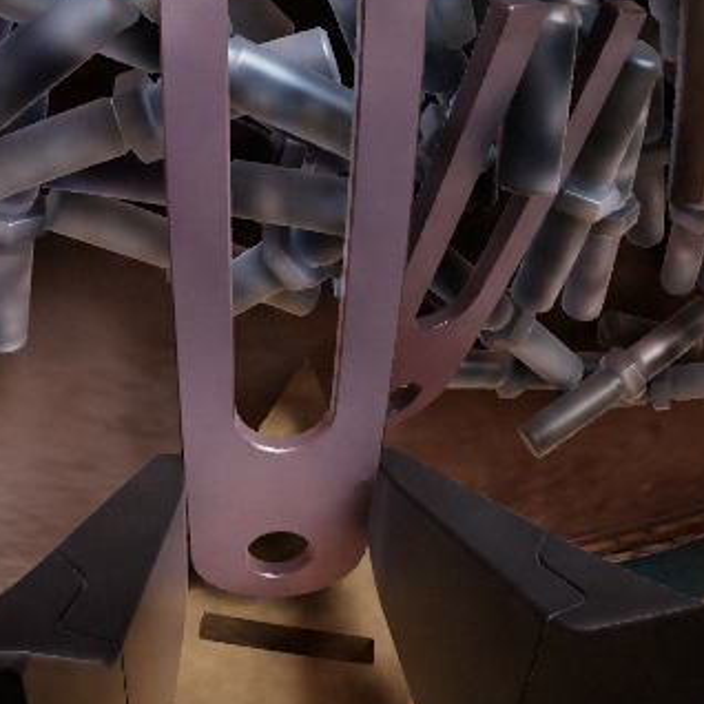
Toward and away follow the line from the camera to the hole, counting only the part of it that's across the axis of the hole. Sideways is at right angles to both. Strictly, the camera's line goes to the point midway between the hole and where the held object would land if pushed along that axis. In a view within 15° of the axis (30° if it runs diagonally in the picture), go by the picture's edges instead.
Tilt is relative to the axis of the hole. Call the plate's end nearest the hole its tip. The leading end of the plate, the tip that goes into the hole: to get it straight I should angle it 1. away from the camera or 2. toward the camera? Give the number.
1
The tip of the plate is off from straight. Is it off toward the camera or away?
toward
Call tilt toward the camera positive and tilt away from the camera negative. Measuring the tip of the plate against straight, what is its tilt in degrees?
+7°
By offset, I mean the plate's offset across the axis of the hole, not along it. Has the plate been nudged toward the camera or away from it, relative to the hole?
Away from it
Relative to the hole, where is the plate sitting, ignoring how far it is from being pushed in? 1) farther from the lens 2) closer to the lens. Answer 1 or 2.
1
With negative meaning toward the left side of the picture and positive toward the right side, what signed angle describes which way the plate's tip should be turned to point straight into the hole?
-15°
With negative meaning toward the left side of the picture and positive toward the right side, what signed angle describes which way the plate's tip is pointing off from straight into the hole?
+15°
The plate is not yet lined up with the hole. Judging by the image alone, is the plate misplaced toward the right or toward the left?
Toward the left
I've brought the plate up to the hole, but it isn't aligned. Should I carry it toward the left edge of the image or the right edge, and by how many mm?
The right edge, 5.2 mm
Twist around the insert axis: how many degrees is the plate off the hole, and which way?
7°, counterclockwise
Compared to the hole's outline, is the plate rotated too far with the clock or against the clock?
against
